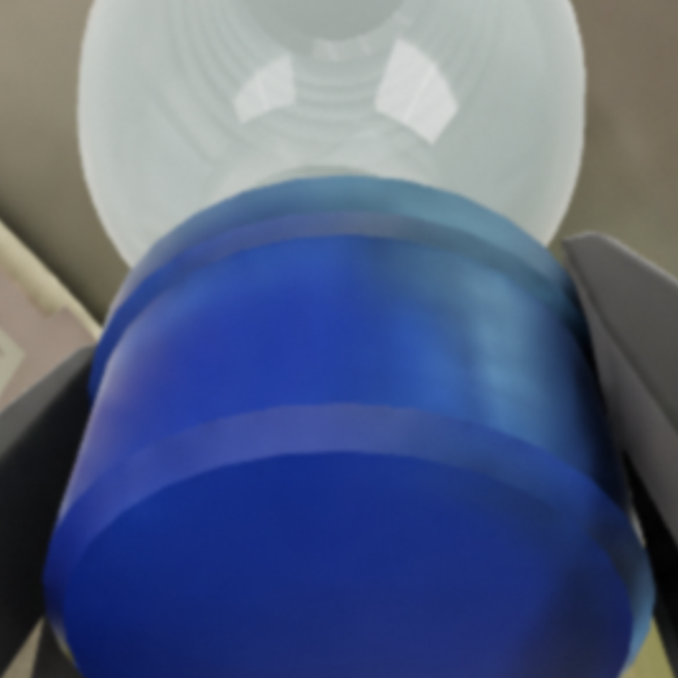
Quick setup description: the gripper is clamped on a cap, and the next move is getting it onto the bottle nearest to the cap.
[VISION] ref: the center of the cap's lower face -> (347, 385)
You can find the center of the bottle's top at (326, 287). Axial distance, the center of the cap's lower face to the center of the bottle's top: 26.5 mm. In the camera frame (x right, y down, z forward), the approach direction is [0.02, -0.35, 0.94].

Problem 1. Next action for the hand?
Swing the cap's back end 12 degrees toward the viewer, pivoting on its leading end. Move the cap 5.1 mm away from the viewer. Then slide it straight on.
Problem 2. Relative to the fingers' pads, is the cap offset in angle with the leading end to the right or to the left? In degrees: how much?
Right, 1 degree
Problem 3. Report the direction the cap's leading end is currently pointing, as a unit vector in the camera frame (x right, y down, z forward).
[0.03, -0.54, 0.84]
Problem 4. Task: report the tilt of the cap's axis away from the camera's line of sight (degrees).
44 degrees
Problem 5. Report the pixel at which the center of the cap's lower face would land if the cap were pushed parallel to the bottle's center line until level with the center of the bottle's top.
(344, 241)
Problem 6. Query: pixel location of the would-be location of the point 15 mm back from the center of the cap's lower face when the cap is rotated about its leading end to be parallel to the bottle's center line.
(350, 526)
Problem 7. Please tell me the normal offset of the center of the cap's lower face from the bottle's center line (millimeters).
5.4 mm
